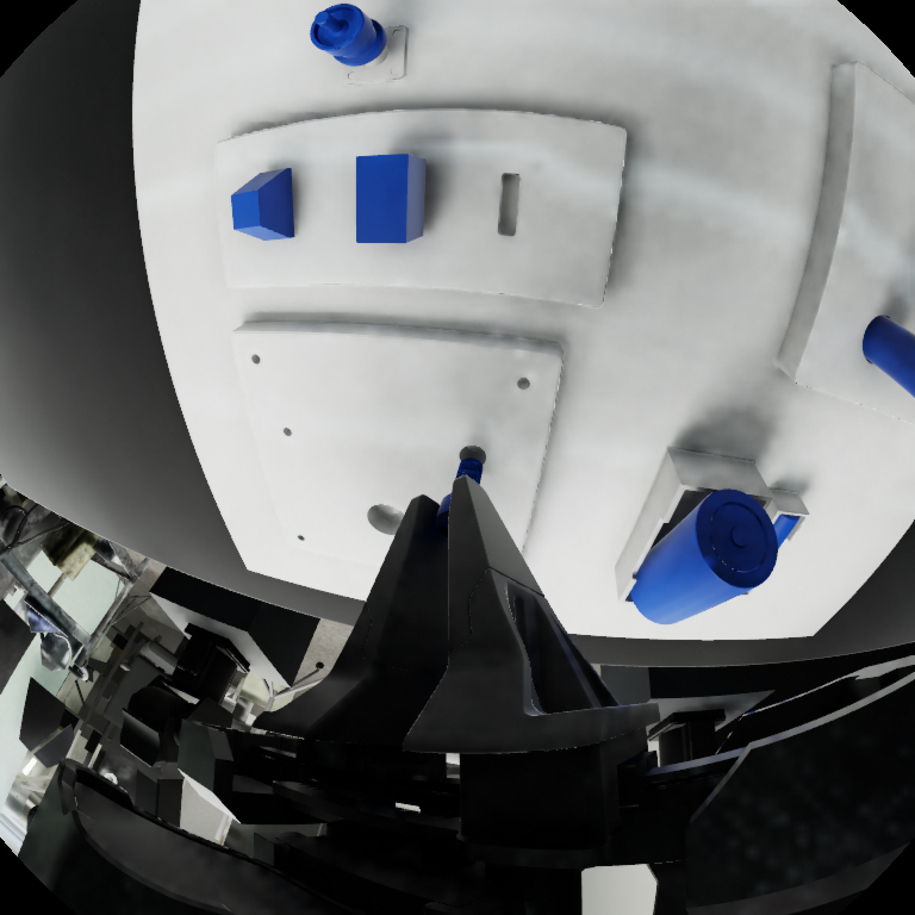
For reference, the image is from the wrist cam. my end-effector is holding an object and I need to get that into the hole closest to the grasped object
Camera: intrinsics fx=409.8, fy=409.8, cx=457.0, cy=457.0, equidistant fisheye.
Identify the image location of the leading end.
(471, 466)
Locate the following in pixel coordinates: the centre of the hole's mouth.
(472, 456)
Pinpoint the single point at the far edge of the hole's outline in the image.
(470, 467)
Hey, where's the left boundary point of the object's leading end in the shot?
(459, 463)
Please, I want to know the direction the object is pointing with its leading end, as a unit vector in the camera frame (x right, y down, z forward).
[0.17, -0.59, 0.79]
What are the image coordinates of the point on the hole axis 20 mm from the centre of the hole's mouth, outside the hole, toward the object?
(463, 496)
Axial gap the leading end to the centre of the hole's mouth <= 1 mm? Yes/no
yes
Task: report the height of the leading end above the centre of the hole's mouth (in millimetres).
0.5
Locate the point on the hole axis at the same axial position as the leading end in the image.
(472, 457)
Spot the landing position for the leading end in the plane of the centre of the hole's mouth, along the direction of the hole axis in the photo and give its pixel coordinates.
(471, 465)
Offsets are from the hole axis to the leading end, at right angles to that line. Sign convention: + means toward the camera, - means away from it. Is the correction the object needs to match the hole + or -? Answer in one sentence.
The correction is +.
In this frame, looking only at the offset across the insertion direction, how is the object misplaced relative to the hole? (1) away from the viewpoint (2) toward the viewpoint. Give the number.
1
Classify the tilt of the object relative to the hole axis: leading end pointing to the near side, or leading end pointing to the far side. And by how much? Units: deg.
0°
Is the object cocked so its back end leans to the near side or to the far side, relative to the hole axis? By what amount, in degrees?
0°
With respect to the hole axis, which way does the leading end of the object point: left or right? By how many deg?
0°
